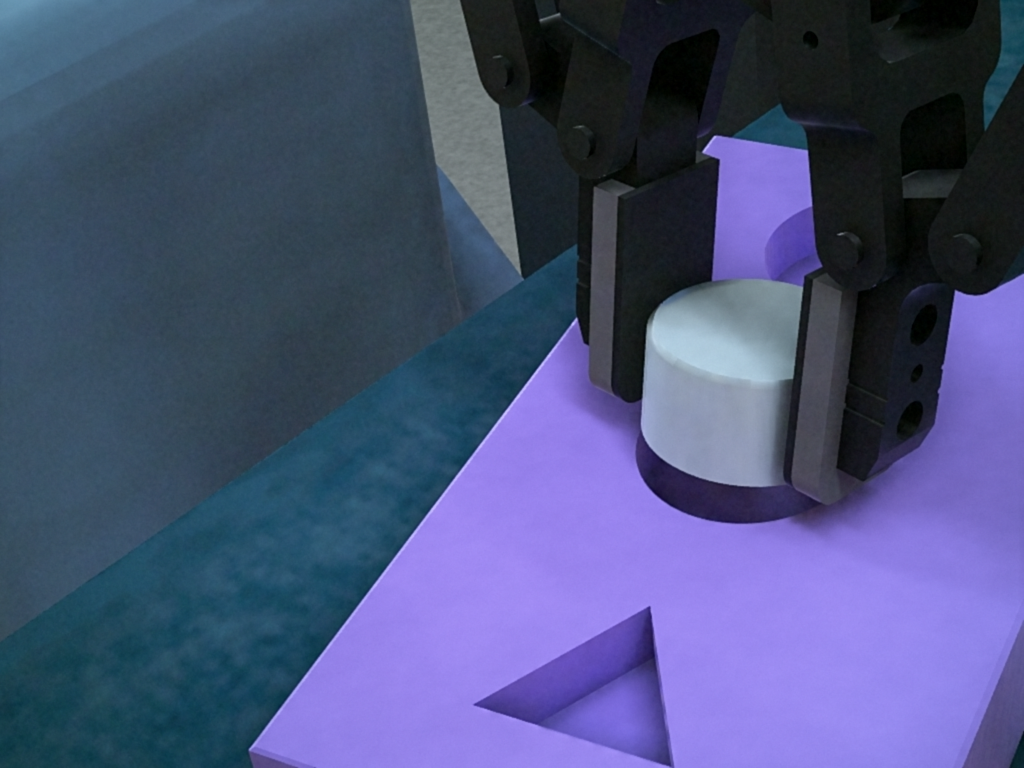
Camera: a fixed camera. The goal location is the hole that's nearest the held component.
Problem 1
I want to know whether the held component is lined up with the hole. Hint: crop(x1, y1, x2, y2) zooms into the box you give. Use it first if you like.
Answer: crop(530, 220, 1000, 690)
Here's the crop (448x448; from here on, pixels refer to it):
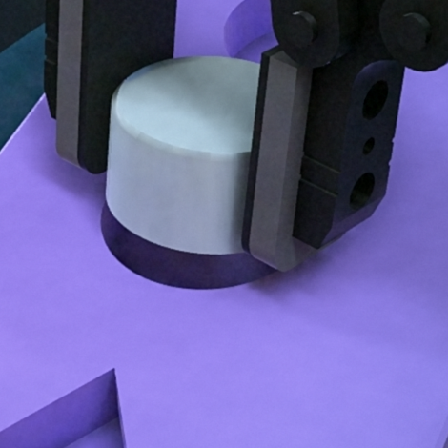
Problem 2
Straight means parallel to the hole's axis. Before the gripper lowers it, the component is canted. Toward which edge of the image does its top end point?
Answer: Right
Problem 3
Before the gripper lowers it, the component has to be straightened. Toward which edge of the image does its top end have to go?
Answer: Left
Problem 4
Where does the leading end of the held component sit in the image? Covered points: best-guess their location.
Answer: [206, 197]
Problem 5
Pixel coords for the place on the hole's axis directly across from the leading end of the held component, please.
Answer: [206, 197]
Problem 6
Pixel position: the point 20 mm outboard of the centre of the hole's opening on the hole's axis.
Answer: [203, 120]
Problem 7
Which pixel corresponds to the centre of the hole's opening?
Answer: [207, 214]
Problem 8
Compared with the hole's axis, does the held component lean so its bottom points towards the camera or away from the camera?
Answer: towards
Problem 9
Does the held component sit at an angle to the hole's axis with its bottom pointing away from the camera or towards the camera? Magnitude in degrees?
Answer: towards, 8 degrees
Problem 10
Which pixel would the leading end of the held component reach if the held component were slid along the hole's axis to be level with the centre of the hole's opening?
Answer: [207, 214]
